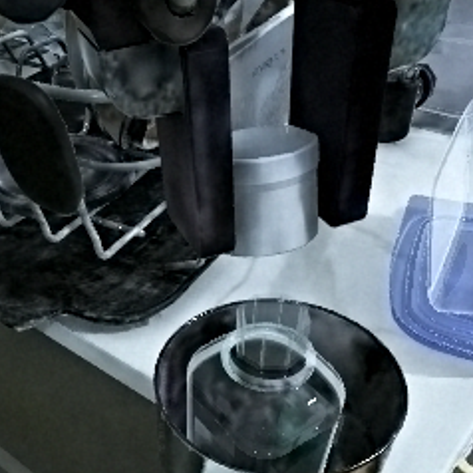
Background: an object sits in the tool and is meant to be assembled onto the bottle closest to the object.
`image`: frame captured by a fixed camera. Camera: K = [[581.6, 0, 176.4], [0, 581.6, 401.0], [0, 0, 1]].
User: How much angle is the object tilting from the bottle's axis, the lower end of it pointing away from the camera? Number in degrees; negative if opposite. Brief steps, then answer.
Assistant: If it were straight, the object would be seen about 59° from end-on
It's seen about 68° from end-on
Its top leans 68 - 59 = 9° further from the camera, so its lower end points nearer to the camera
So: -9
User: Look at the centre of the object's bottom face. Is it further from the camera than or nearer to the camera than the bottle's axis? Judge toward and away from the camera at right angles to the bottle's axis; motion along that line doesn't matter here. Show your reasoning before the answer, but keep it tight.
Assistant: Lower end at x=262, y=234, bottle at x=273, y=314
Gap along the axis ≈ 22.8 mm
Pushed straight on, it lands at x=253, y=318
Its miss has a component of 5.8 px nearer to the camera
Scale that way ≈ 2.62 px/mm
Offset = 5.8 / 2.62 = 2.2 mm
So: nearer
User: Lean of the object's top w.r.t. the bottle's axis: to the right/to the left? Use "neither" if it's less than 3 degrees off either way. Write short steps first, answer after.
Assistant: Lower end at x=262, y=234
10 mm back along its center line: x=259, y=187
If it were straight, that would be at x=267, y=190
The difference has a component of 8.1 px to the left
At about 5.0 px/mm, that's 8.1 / 5.0 = 1.6 mm
Its top leans asin(1.6 / 10) = 9° that way, so its lower end points to the right
So: left
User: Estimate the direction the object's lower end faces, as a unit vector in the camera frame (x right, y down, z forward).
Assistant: [0.15, 0.78, 0.60]
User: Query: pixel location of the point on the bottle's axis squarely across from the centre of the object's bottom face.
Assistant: x=285, y=230
